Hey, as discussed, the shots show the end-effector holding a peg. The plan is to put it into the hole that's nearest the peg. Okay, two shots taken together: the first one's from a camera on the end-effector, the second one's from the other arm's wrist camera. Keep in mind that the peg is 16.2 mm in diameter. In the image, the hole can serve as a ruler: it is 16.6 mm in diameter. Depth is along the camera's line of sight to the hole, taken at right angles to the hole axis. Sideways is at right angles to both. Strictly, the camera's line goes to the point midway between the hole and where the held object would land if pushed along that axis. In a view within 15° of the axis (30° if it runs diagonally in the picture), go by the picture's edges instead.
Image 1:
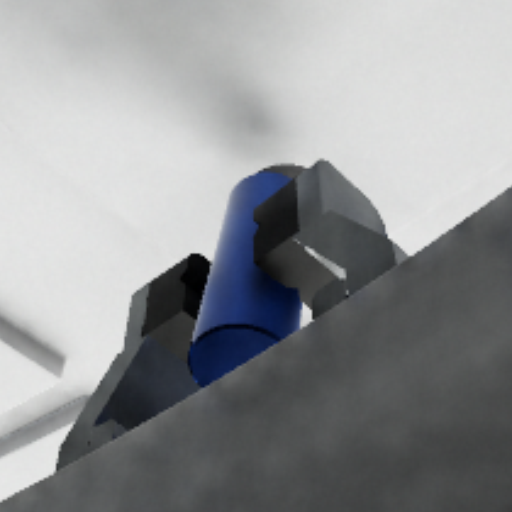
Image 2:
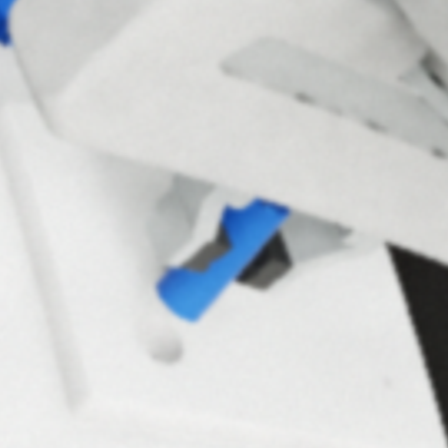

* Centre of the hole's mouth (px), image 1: [285, 195]
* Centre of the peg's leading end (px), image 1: [269, 207]
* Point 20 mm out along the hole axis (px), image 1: [286, 263]
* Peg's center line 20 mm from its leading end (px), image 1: [259, 263]
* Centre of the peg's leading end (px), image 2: [177, 301]
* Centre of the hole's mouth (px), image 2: [160, 337]
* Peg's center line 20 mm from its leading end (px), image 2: [213, 258]
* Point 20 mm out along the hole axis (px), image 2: [196, 307]
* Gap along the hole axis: 11 mm
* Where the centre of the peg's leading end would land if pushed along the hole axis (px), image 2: [158, 317]
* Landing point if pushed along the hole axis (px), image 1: [269, 171]
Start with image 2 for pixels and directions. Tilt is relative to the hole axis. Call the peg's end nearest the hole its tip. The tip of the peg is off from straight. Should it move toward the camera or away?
away
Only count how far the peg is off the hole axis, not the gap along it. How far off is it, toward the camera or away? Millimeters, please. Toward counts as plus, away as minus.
-6 mm
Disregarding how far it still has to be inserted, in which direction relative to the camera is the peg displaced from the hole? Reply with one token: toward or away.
away
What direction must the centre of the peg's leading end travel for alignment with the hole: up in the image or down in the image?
Down
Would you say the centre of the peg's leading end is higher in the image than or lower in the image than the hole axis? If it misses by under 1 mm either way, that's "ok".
Higher
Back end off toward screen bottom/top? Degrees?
Toward screen top, 7°
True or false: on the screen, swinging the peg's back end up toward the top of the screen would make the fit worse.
True
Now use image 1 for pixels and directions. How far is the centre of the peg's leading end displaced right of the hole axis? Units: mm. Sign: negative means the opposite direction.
-3
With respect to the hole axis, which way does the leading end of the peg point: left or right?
Right
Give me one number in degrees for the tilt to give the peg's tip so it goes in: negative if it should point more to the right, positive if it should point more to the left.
+5°
